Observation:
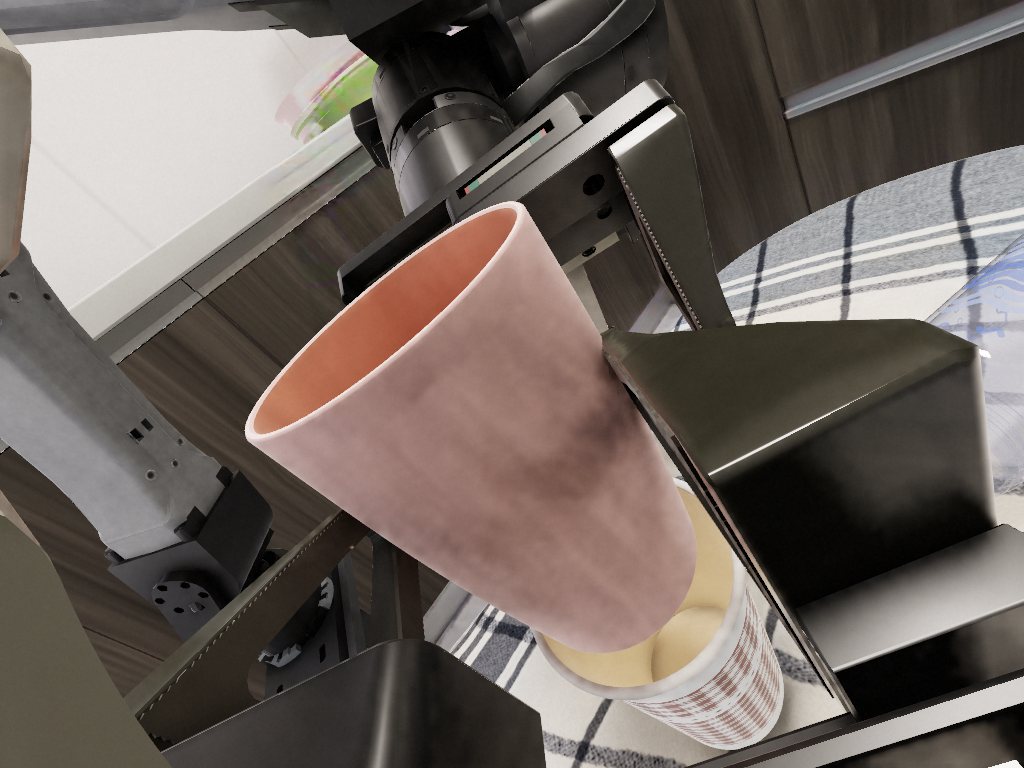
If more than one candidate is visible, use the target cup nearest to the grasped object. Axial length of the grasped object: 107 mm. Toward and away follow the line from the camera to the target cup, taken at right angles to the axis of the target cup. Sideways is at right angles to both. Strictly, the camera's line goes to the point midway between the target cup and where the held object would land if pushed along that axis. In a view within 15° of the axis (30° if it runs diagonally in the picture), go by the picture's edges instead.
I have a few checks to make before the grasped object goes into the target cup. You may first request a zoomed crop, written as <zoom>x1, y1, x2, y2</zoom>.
<zoom>250, 178, 840, 768</zoom>
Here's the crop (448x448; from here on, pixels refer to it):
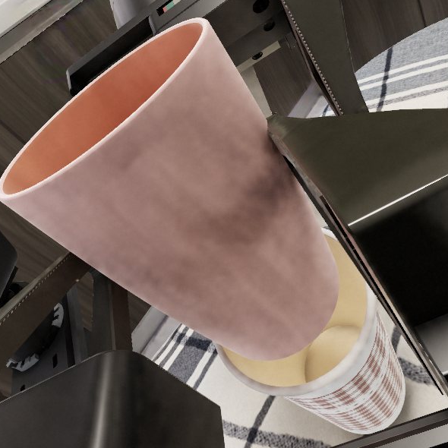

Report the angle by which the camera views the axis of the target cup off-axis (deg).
36.3

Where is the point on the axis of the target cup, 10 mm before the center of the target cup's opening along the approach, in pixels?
[271, 282]

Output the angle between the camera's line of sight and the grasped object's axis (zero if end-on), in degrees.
38.4

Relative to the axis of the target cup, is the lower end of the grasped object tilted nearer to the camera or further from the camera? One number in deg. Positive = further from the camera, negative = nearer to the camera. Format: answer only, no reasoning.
-0.4

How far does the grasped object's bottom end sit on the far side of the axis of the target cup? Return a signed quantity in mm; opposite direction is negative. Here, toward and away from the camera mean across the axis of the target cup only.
2.8

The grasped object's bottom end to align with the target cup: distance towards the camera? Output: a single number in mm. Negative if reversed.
2.8

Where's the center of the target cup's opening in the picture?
[281, 294]

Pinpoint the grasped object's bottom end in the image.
[271, 287]

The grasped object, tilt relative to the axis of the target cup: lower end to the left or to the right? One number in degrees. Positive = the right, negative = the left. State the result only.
0.5

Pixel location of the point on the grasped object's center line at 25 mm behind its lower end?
[242, 256]

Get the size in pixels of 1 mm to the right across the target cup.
2.3
